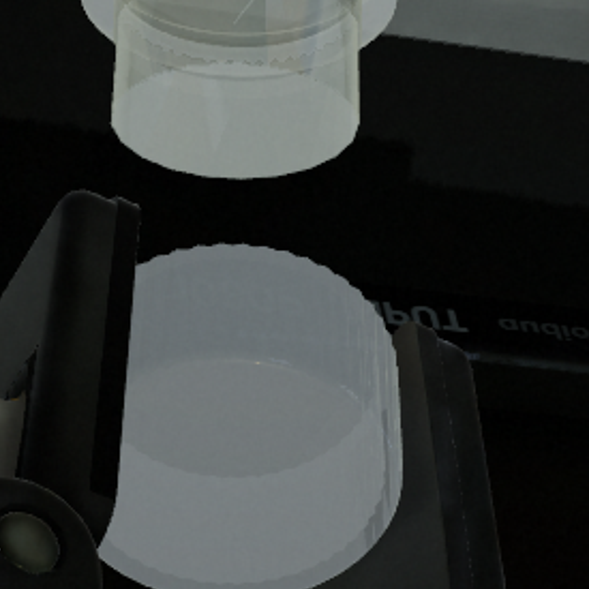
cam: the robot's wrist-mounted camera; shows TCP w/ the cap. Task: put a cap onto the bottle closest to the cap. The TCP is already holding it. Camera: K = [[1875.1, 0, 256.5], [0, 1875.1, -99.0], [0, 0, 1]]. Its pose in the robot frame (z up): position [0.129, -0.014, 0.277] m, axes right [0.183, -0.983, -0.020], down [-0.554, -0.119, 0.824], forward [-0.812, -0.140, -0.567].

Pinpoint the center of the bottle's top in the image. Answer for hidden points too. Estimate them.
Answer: (234, 124)

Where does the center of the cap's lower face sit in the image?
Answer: (231, 372)

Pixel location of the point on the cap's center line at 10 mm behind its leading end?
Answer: (229, 456)

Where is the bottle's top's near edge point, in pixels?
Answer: (236, 62)

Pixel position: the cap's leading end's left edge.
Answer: (66, 367)

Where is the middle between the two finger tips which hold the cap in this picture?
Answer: (219, 335)

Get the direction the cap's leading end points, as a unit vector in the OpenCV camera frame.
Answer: [0.01, -0.48, 0.88]

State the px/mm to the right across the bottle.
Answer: 10.3

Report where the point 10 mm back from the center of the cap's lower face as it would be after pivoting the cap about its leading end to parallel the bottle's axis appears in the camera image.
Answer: (228, 485)

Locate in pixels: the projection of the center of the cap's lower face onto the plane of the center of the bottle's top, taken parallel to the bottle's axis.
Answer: (238, 114)

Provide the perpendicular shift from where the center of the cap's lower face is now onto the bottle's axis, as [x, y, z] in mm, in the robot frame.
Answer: [-2.1, 0.1, 0.0]

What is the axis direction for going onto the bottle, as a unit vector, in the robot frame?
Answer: [0.00, 0.00, -1.00]

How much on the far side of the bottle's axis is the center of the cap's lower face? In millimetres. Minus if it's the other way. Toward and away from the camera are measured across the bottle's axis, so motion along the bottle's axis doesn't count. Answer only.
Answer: -2.0

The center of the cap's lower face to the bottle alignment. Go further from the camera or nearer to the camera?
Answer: Further

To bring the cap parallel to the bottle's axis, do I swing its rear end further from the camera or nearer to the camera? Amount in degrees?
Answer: Further, 27°

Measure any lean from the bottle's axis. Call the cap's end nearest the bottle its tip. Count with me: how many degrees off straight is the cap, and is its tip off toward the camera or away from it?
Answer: 27 degrees, away from the camera.

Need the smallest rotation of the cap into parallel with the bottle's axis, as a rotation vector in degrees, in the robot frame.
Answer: [4, -26, 0]

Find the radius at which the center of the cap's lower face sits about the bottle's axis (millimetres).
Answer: 2.1 mm
